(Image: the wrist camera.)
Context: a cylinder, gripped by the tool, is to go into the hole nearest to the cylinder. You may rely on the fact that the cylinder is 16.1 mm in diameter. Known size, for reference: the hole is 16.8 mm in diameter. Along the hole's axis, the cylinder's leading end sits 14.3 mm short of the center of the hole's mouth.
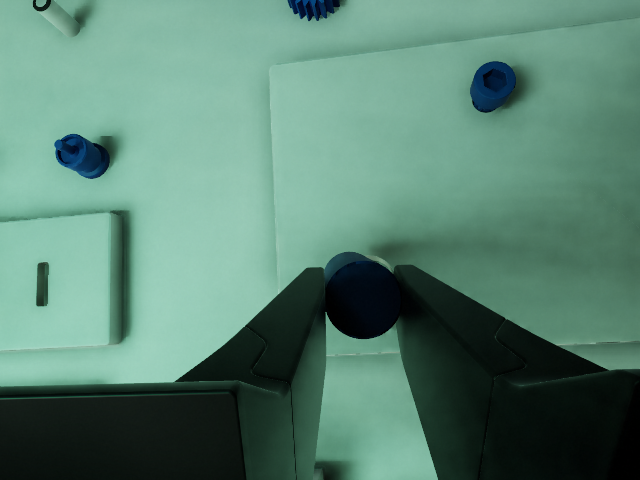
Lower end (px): [349, 278]
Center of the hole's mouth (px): [369, 280]
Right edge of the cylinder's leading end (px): [375, 277]
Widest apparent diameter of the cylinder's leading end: 53 px
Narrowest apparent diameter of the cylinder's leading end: 52 px
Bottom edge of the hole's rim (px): [369, 306]
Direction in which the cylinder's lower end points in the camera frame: [0.00, -0.02, 1.00]
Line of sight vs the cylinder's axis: 6.3 degrees
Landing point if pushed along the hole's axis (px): [353, 281]
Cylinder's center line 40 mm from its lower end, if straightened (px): [334, 265]
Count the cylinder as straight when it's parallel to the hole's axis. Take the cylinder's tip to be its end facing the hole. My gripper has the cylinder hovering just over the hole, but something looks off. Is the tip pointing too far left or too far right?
Too far left.
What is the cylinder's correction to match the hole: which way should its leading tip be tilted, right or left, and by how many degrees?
Right, 8.2 degrees
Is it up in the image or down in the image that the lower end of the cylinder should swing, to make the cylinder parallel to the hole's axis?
Down
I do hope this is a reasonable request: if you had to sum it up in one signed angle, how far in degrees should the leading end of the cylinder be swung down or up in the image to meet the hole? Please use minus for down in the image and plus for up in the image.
-9.4°
